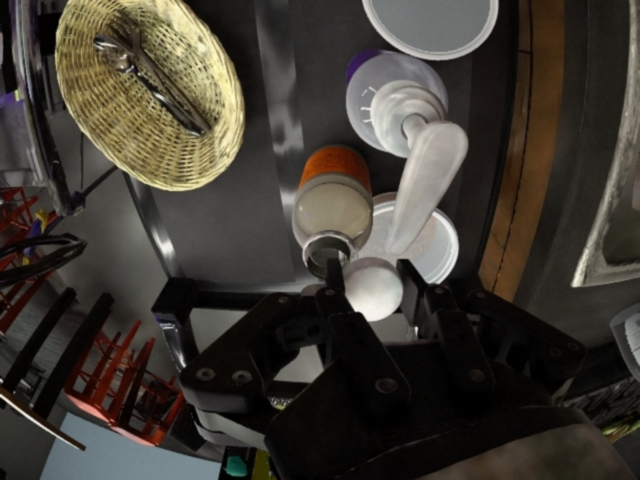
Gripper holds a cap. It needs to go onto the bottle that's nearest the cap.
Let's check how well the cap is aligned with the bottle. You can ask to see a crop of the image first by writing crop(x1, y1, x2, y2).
crop(280, 130, 500, 350)
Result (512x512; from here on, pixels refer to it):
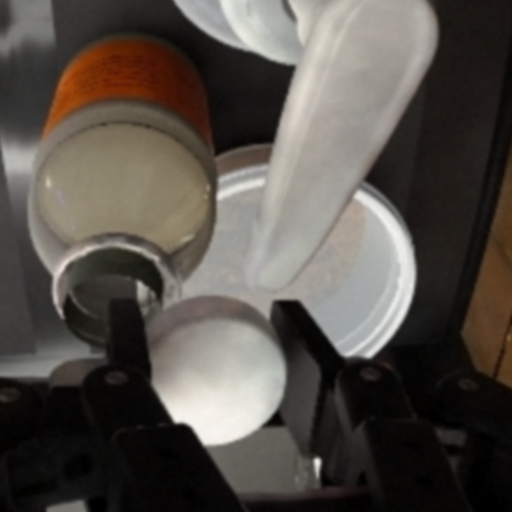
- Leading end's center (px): (207, 363)
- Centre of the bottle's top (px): (117, 296)
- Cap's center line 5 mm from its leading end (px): (210, 375)
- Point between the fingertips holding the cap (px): (201, 334)
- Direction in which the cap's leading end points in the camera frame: [0.02, -0.40, 0.92]
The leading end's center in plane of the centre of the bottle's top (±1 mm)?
No
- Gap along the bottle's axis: 3.1 cm
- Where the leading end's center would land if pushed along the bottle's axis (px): (202, 280)
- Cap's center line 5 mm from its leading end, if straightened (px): (208, 378)
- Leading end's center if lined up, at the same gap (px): (109, 379)
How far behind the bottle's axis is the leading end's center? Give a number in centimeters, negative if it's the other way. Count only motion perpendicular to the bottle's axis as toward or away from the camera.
-0.6
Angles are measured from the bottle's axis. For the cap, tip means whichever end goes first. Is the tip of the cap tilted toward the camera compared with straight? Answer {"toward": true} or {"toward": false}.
{"toward": false}
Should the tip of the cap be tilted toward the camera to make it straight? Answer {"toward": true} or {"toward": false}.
{"toward": true}
